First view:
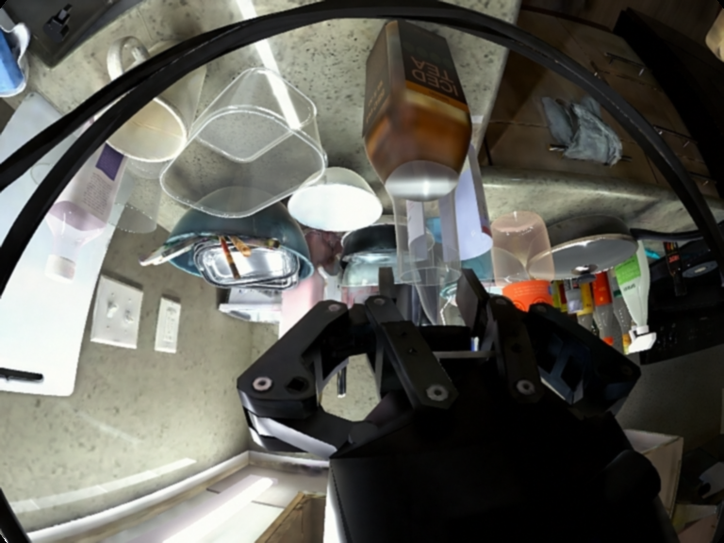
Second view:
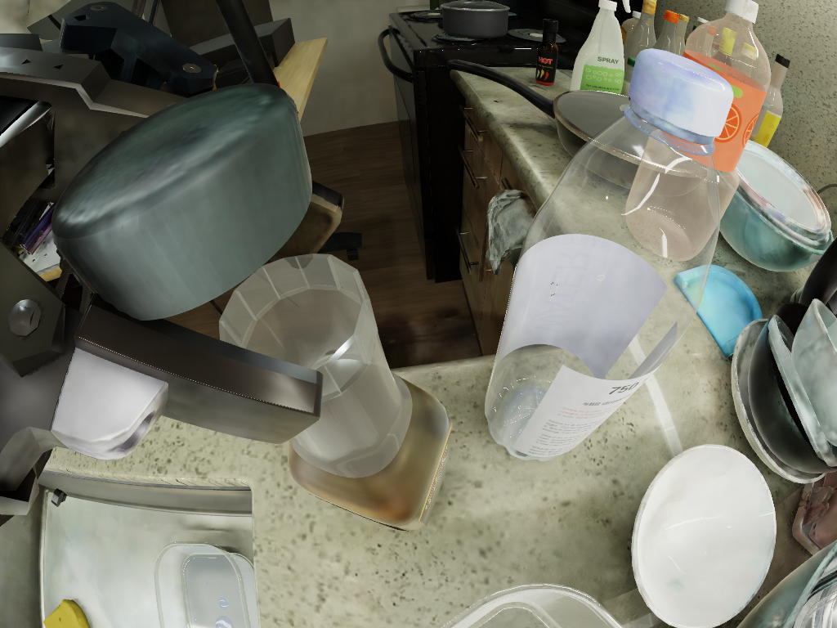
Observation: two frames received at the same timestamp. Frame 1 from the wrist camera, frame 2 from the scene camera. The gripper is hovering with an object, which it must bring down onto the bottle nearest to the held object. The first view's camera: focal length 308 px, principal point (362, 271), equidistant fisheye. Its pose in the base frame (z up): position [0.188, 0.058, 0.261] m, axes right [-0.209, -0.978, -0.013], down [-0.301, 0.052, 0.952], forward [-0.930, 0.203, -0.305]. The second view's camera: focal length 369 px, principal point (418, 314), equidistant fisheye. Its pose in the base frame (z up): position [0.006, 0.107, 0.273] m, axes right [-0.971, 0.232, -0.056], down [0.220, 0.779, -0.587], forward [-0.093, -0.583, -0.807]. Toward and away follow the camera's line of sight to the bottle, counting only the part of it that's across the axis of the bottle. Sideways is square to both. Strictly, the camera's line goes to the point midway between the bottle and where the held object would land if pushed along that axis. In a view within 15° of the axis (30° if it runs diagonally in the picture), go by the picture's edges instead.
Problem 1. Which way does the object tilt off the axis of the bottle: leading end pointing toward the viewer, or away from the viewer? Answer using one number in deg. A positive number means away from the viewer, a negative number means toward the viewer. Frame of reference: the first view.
-2
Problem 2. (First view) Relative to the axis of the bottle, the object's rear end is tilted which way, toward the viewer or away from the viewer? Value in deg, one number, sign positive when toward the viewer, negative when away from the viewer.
-2
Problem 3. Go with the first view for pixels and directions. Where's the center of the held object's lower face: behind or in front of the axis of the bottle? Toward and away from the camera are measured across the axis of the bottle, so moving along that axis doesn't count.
in front
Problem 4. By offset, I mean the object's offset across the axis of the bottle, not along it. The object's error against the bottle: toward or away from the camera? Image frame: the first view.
Toward
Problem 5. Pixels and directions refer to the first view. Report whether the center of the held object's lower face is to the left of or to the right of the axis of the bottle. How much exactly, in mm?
left, 1 mm
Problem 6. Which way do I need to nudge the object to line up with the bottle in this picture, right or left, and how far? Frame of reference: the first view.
Right, 1 mm
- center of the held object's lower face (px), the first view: (430, 329)
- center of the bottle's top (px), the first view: (429, 277)
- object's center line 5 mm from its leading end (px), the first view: (430, 339)
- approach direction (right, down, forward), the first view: [0.01, -0.95, 0.31]
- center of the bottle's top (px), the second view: (289, 310)
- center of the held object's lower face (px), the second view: (195, 219)
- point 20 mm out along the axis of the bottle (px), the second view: (254, 243)
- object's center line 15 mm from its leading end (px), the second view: (158, 143)
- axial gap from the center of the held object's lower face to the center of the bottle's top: 29 mm
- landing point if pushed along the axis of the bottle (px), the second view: (258, 321)
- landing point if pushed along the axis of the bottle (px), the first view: (428, 273)
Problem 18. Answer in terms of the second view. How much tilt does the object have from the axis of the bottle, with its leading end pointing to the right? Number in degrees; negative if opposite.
-1
